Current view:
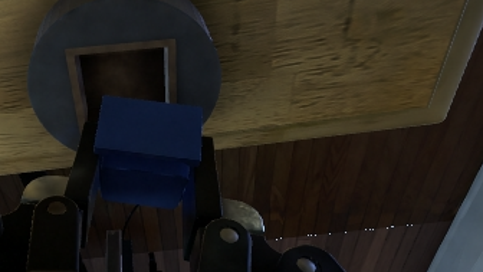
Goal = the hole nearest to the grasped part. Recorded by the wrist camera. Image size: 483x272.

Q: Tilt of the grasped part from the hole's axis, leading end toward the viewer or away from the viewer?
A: toward

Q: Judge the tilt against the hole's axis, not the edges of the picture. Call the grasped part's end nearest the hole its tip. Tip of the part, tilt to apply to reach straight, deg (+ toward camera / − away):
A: -20°
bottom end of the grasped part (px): (148, 126)
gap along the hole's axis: 19.1 mm

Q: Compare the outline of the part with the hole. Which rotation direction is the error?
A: Clockwise

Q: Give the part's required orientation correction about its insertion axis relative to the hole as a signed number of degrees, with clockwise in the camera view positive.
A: -8°

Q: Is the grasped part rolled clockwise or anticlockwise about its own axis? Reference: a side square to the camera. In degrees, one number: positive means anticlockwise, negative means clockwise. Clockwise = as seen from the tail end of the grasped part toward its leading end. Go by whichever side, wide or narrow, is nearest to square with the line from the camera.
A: -2
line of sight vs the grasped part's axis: 58°

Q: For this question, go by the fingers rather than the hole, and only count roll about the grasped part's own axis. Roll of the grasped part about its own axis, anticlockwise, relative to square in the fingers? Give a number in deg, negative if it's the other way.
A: 1
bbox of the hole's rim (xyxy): [73, 46, 169, 129]

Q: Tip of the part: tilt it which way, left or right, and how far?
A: 11° to the left

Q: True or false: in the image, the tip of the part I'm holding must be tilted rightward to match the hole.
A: False

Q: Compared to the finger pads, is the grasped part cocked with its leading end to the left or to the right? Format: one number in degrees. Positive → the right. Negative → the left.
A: 0
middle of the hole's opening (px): (124, 90)
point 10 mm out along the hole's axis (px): (125, 106)

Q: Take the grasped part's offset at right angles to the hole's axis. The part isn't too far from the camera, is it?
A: Yes, it is.

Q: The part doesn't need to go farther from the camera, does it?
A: No, it doesn't.
